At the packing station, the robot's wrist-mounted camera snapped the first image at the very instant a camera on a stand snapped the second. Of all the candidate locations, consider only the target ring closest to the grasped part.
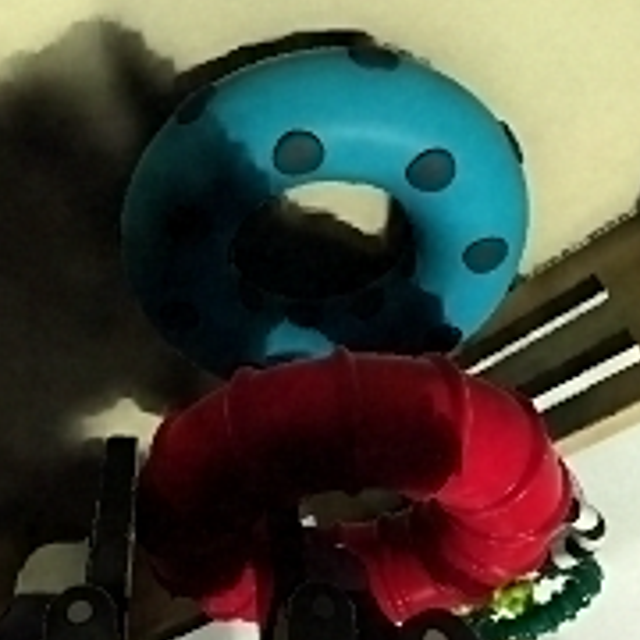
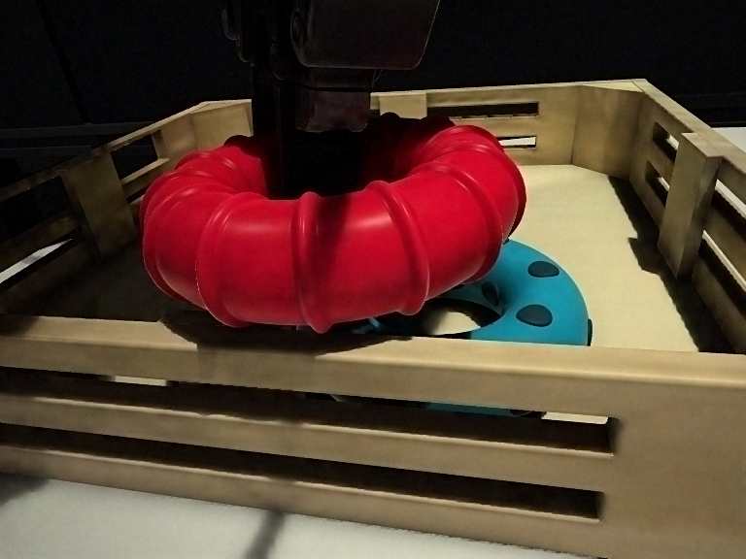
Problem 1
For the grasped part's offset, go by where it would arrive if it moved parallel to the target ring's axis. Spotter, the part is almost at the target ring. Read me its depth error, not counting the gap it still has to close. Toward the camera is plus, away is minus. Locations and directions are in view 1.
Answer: -34 mm
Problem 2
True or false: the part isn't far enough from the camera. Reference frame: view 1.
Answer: False
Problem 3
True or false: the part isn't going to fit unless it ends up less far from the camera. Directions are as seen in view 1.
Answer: True
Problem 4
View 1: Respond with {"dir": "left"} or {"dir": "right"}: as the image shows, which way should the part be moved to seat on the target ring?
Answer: {"dir": "right"}
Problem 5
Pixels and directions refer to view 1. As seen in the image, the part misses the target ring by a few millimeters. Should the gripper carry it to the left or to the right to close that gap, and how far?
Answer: To the right, 4 mm
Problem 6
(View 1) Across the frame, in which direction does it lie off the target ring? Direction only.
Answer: left
